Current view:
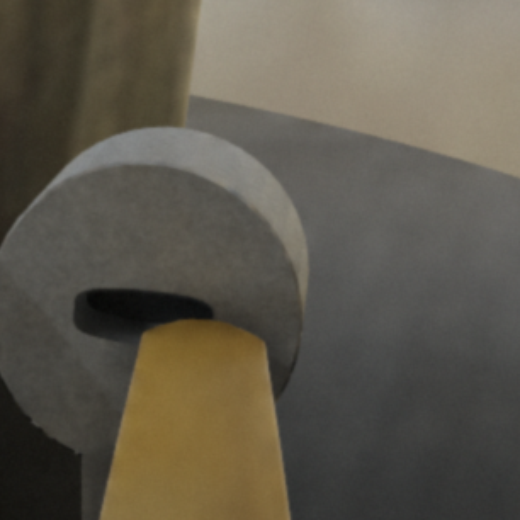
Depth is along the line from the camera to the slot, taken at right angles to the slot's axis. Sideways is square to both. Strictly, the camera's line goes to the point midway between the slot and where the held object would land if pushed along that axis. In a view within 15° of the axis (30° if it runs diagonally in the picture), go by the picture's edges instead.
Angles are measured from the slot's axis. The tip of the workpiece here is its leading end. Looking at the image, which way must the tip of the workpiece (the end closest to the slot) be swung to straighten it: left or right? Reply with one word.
right
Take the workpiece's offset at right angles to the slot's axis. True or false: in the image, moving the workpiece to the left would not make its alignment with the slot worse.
True
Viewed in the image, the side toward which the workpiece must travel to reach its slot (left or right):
Left
